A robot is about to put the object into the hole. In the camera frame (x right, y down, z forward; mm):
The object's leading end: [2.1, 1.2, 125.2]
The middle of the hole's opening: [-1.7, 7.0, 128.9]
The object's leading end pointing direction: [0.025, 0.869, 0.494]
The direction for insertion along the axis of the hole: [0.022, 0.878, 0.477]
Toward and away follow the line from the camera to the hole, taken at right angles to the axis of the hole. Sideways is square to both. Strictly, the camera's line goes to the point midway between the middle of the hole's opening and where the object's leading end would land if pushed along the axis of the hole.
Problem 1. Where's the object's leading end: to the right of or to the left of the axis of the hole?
Right
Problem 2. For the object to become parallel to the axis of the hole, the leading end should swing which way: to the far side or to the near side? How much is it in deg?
1 degree to the near side
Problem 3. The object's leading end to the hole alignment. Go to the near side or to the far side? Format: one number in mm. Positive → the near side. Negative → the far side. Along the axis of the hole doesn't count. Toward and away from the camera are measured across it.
-0.5
